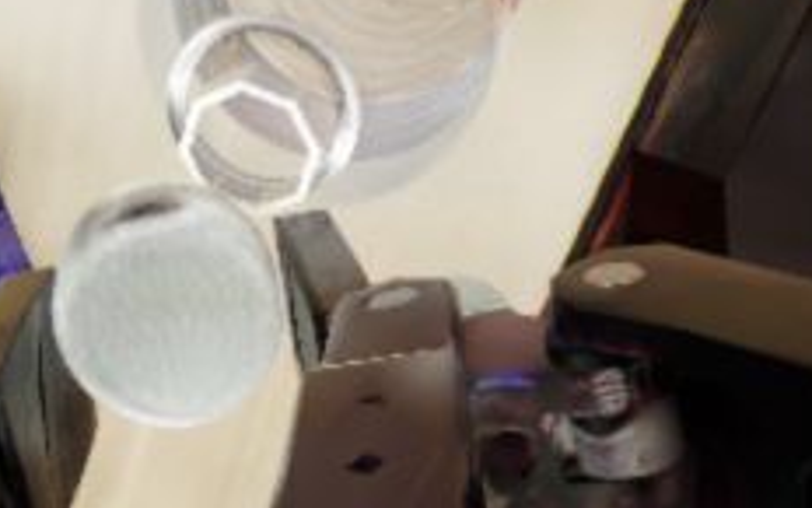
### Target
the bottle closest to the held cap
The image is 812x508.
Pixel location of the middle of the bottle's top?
(248, 151)

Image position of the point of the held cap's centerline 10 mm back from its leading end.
(164, 313)

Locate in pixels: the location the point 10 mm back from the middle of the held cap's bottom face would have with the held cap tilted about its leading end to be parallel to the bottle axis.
(140, 329)

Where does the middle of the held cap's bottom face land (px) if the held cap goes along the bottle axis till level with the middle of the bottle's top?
(261, 142)

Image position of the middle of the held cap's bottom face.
(168, 287)

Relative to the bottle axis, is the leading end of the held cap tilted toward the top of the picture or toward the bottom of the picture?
down

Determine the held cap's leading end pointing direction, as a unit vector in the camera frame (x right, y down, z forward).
[-0.02, -0.33, 0.94]

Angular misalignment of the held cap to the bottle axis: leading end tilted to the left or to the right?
left

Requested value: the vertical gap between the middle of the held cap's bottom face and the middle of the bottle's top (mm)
44.1 mm

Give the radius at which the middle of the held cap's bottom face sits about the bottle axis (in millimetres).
2.6 mm
